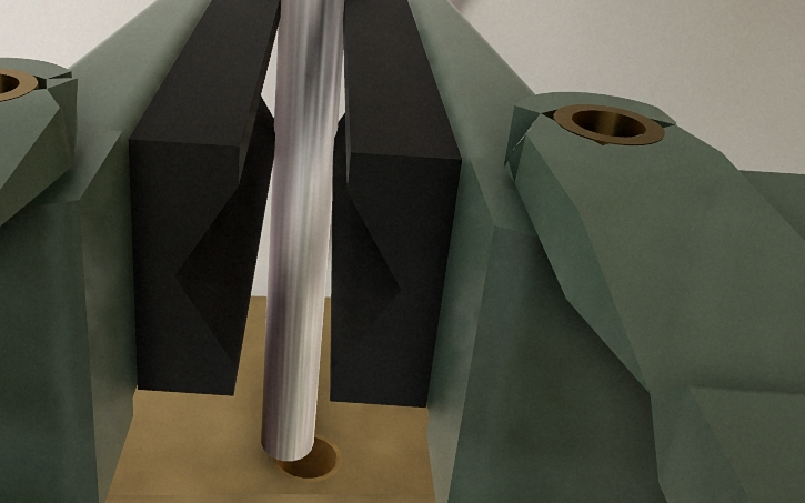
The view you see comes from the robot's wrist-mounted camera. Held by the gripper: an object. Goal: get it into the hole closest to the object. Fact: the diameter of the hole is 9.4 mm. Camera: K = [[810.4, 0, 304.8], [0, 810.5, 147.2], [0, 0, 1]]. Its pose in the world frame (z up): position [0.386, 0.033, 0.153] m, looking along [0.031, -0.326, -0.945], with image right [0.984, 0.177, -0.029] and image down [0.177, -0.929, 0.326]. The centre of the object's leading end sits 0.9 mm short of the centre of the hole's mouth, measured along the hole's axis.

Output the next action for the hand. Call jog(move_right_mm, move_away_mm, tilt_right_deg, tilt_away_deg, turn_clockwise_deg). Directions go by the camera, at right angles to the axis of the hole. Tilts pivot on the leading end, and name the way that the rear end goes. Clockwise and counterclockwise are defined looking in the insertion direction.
jog(3.1, -1.7, 0, 5, 0)
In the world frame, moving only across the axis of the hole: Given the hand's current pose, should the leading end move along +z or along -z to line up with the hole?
+z
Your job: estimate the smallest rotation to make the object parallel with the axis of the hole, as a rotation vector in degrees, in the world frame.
[-5, -1, 0]
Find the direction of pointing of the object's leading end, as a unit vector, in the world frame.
[0.12, -0.99, -0.08]
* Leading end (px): [287, 443]
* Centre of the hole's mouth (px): [306, 456]
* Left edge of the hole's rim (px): [275, 454]
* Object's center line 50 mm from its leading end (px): [304, 149]
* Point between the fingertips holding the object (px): [308, 75]
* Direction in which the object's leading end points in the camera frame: [-0.05, 0.91, 0.40]
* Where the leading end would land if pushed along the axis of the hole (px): [286, 447]
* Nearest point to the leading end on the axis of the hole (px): [306, 451]
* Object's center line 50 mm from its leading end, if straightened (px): [303, 138]
